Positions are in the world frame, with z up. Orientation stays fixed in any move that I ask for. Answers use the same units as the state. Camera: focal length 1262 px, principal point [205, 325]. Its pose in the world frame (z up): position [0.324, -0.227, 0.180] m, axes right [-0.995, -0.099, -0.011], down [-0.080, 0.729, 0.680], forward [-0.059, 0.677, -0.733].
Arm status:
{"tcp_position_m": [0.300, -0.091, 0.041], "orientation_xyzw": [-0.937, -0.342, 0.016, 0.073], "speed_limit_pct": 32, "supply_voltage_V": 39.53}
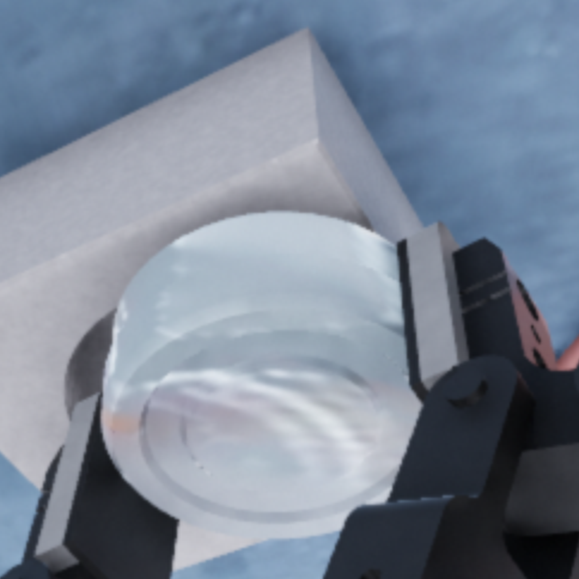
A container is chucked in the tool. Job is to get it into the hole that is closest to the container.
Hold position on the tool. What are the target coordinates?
[0.300, -0.091, 0.041]
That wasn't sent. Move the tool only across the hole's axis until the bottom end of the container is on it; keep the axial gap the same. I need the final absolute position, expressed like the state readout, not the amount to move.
[0.306, -0.072, 0.041]
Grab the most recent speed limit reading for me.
32%
